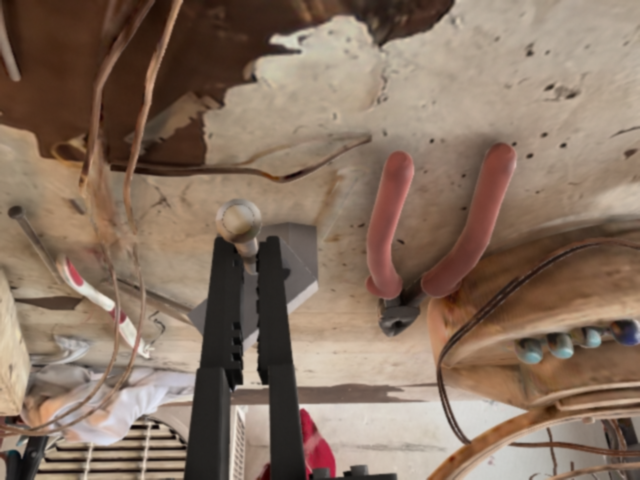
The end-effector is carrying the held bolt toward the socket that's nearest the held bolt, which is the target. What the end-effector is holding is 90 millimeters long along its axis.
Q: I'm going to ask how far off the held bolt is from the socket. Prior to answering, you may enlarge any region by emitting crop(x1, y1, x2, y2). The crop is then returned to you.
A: crop(190, 200, 320, 330)
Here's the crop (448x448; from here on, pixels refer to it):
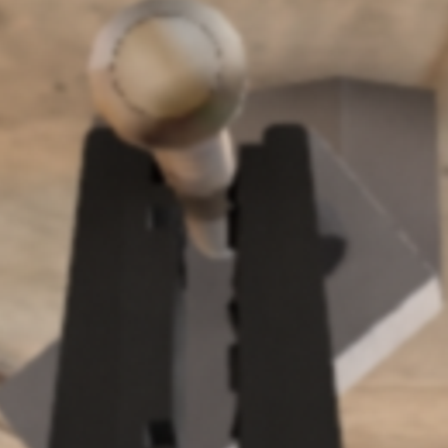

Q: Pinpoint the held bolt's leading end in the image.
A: (220, 234)

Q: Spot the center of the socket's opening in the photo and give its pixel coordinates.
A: (300, 238)

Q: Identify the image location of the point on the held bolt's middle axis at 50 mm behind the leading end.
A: (199, 167)

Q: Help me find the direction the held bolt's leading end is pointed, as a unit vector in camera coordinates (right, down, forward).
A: [-0.10, 0.16, 0.98]

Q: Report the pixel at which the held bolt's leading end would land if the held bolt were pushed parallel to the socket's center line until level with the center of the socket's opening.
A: (229, 243)

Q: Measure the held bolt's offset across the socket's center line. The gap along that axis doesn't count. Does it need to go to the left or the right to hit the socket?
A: right

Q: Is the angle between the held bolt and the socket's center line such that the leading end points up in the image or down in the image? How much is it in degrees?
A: up, 1 degree

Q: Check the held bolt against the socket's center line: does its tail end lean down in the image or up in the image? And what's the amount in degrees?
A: down, 1 degree

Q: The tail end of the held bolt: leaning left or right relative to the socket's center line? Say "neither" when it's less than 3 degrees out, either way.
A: right

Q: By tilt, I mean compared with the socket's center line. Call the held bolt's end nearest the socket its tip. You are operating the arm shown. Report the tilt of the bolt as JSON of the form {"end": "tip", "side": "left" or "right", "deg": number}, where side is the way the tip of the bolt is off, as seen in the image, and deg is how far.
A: {"end": "tip", "side": "left", "deg": 6}
